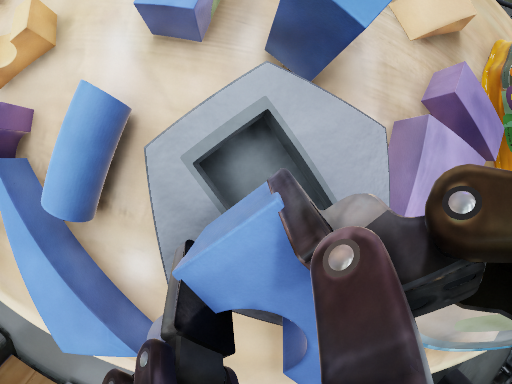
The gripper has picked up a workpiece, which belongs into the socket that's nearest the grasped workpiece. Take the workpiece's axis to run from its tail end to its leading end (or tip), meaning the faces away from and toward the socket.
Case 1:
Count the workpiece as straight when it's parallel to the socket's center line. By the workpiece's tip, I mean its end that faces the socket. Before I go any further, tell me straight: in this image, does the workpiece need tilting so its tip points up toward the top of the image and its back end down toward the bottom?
No

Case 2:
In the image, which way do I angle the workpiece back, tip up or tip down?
Tip down

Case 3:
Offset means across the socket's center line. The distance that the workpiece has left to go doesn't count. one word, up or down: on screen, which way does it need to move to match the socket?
up

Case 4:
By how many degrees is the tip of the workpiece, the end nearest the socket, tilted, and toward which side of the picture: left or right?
10.1° to the right

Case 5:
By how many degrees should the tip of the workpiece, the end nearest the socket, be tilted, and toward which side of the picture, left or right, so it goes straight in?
10.1° to the left

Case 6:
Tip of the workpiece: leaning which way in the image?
Right

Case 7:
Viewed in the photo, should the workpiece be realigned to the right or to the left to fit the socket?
Left

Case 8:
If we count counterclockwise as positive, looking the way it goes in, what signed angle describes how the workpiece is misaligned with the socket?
1.7°

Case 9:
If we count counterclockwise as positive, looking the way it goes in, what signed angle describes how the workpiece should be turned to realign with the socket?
-1.7°
